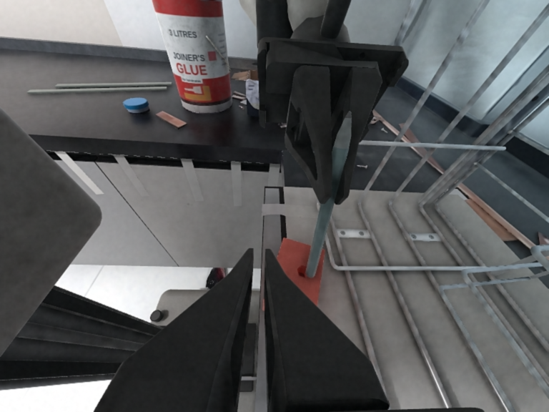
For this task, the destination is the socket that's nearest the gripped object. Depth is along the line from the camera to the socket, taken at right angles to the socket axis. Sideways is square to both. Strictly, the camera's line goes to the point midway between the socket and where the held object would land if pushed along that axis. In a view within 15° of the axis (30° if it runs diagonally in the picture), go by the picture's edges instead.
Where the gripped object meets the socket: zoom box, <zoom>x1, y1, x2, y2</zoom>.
<zoom>260, 220, 360, 320</zoom>
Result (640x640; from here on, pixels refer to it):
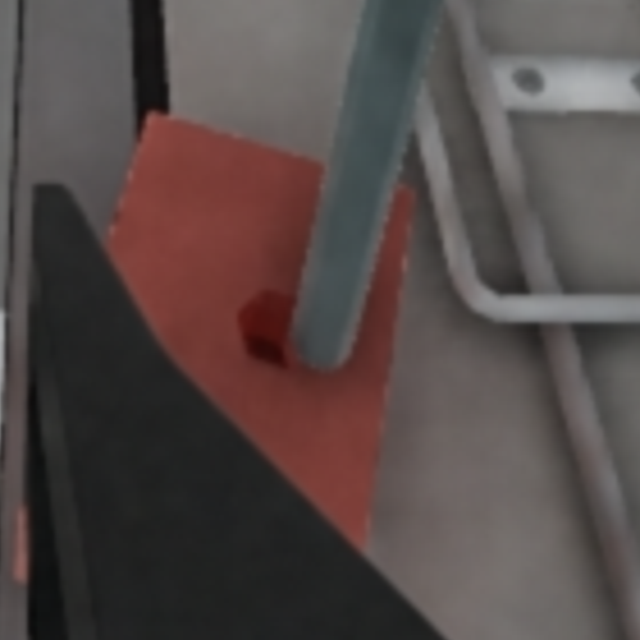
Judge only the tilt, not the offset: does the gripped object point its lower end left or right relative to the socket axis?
right
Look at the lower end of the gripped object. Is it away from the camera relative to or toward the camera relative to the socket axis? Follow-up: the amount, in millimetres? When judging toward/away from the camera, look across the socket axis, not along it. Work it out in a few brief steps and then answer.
Lower end at [319, 345], socket at [275, 327]
Gap along the axis ≈ 3.5 mm
Pushed straight in, it lands at [314, 355]
Its miss has a component of 3.0 px toward the camera
Scale that way ≈ 6.41 px/mm
Offset = 3.0 / 6.41 = 0.5 mm
So: 0.5 mm toward
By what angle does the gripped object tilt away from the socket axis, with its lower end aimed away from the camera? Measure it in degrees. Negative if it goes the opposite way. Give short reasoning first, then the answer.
If it were straight, the gripped object would be seen about 25° from end-on
It's seen about 39° from end-on
Its rear end leans 39 - 25 = 14° away from the camera, so its lower end points toward the camera
So: -14
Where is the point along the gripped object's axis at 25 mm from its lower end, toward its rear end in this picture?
[349, 224]
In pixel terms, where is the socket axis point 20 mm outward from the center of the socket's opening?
[302, 269]
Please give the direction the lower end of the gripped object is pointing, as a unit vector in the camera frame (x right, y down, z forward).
[-0.05, 0.84, 0.54]
